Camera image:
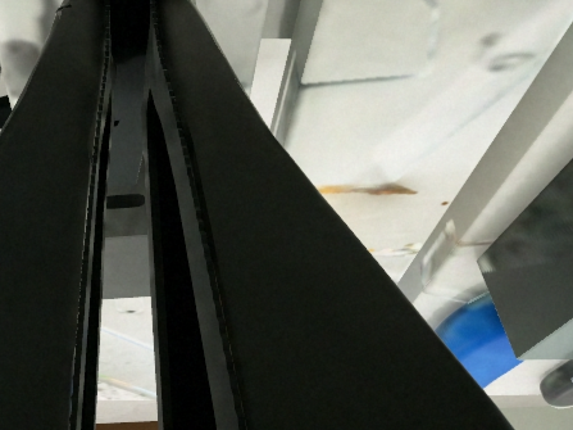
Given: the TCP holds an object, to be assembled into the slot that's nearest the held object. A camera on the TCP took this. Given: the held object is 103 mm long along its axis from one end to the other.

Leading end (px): (119, 181)
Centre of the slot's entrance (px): (122, 201)
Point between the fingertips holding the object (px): (127, 13)
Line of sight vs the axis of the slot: 35 deg
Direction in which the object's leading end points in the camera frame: [-0.06, 0.51, 0.86]
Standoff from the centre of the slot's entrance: 0.0074 m
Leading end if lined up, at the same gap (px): (118, 181)
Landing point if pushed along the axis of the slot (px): (123, 201)

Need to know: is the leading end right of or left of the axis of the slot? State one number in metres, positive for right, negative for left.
0.0002

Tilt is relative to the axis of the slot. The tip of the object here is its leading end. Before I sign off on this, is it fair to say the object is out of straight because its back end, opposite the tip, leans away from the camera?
No

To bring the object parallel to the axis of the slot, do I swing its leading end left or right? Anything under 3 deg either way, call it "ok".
Right

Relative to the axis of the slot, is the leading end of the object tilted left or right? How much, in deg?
Left, 6 deg
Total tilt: 12 deg
